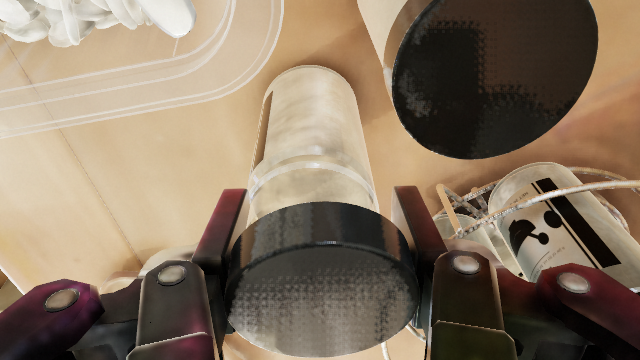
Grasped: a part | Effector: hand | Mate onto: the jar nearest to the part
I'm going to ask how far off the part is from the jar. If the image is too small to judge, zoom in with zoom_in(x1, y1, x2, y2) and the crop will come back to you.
zoom_in(160, 70, 450, 360)
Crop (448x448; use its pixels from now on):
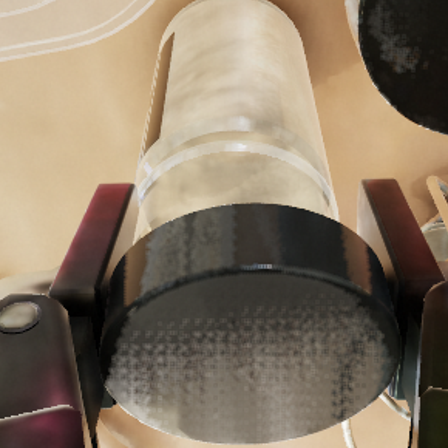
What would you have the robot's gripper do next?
Tilt the part's tail end 3.8 degrees nearer to the camera, pivoting on its leading end. Move the part 2.0 mm to the left and 8.6 mm further from the camera. Then slide it straight on.
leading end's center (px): [247, 303]
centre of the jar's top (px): [234, 274]
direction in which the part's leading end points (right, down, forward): [-0.05, -0.64, 0.77]
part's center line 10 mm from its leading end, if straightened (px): [250, 353]
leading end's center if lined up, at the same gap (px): [236, 339]
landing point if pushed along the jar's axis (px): [244, 239]
